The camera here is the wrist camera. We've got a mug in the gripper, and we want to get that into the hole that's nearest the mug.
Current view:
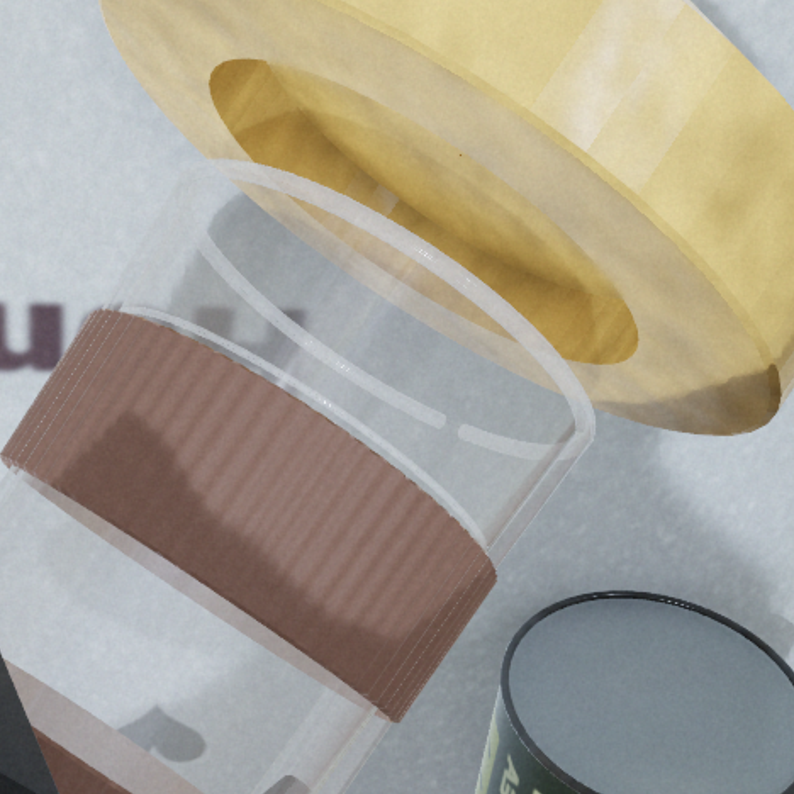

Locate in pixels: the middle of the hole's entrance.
x=415, y=222

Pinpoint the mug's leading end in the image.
x=380, y=313

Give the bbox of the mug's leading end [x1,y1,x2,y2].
[181, 154, 598, 449]

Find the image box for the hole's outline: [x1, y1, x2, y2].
[209, 60, 638, 364]

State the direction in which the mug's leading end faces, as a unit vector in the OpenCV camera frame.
[0.55, -0.82, 0.13]

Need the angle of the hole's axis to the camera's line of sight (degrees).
75 deg

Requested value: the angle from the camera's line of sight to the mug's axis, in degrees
73 deg

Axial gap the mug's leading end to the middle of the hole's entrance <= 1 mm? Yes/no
No

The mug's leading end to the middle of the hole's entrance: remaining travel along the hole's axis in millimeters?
13.0 mm

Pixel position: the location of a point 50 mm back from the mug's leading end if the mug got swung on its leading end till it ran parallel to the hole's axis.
x=192, y=591

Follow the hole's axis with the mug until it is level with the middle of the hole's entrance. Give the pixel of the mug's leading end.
x=429, y=241

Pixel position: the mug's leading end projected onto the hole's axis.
x=365, y=295

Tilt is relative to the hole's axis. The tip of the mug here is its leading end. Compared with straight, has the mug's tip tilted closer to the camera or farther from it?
Farther from the camera.

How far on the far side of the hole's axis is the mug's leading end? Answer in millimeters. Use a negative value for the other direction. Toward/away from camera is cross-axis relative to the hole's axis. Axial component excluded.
4.5
